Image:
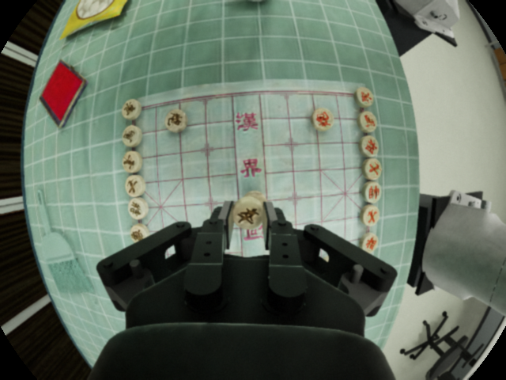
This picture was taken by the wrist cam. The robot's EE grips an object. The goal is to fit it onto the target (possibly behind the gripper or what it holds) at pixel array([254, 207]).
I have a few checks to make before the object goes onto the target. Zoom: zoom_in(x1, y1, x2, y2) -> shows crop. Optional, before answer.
zoom_in(200, 170, 300, 270)
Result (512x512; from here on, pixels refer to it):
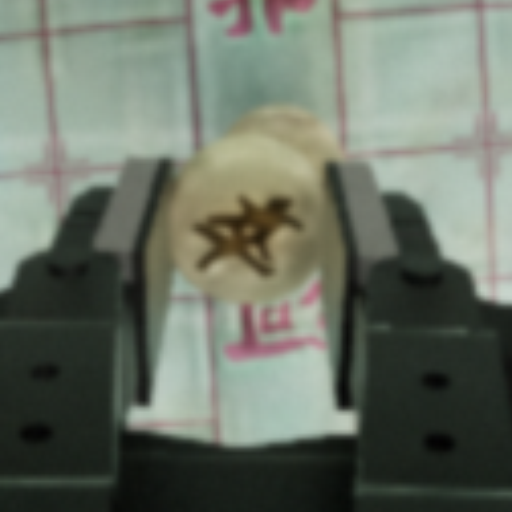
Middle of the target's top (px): (282, 189)
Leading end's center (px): (247, 207)
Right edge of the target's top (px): (353, 188)
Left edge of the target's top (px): (211, 189)
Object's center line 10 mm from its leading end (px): (246, 233)
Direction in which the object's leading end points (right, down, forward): [-0.01, -0.28, 0.96]
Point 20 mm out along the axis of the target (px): (284, 210)
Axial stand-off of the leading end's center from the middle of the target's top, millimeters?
Hard to tell from nearly end-on: probably 8 to 27 mm. A look from the side would help.
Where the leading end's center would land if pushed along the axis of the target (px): (249, 186)
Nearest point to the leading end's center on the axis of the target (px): (284, 210)
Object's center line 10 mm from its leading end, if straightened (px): (246, 220)
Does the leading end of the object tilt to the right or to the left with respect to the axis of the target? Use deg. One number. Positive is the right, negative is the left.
0
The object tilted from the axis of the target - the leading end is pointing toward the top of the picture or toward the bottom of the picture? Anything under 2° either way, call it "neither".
Up
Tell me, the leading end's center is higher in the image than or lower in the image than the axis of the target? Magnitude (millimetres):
0 mm
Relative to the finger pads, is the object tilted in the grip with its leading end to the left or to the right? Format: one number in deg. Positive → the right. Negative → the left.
0
